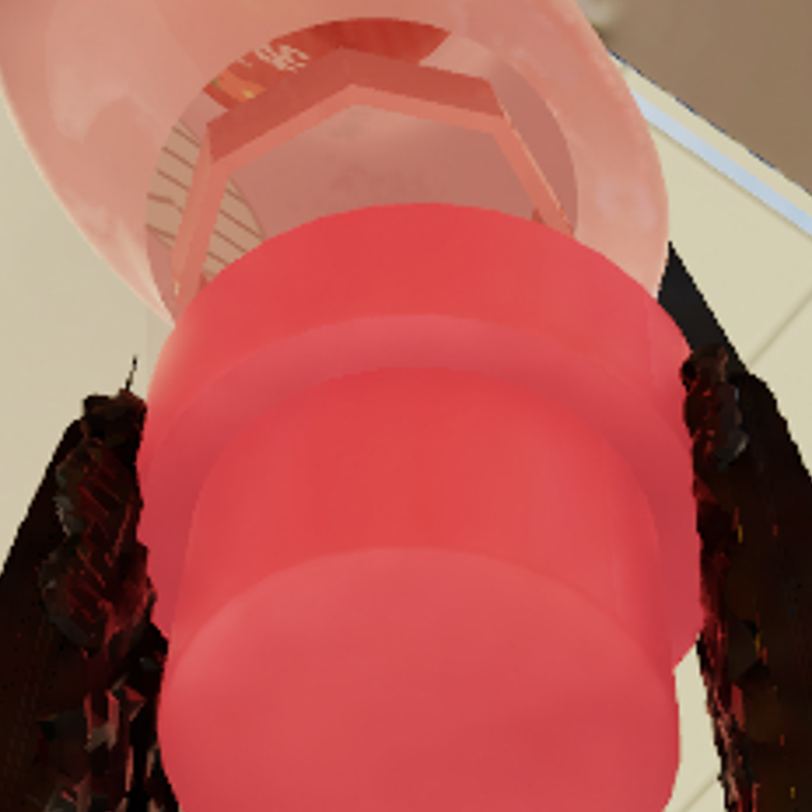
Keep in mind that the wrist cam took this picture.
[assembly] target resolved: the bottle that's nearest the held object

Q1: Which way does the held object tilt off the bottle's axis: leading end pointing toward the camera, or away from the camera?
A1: toward
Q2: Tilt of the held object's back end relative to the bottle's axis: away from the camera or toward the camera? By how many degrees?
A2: away, 3°
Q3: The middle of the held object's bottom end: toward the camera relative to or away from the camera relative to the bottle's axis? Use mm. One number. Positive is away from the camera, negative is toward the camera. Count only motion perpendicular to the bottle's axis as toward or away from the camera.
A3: -0.2
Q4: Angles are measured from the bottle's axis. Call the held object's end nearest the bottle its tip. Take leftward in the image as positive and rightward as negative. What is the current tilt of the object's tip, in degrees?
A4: -11°
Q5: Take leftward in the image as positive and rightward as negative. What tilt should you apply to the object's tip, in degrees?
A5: 11°
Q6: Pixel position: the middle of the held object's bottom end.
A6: (425, 447)
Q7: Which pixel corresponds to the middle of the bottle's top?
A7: (375, 270)
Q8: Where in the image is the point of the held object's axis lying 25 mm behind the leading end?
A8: (417, 731)
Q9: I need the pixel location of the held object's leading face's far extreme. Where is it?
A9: (489, 660)
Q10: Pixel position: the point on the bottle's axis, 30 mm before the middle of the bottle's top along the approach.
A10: (438, 486)
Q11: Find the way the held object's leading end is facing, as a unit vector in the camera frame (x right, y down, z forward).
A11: [0.08, -0.46, 0.88]
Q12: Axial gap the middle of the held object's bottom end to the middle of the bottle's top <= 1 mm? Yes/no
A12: no
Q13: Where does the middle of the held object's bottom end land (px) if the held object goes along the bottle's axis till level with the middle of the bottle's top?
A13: (373, 269)
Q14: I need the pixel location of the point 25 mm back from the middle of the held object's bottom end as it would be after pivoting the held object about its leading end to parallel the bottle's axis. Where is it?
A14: (497, 695)
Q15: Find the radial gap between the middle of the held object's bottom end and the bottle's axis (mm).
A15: 0.2 mm
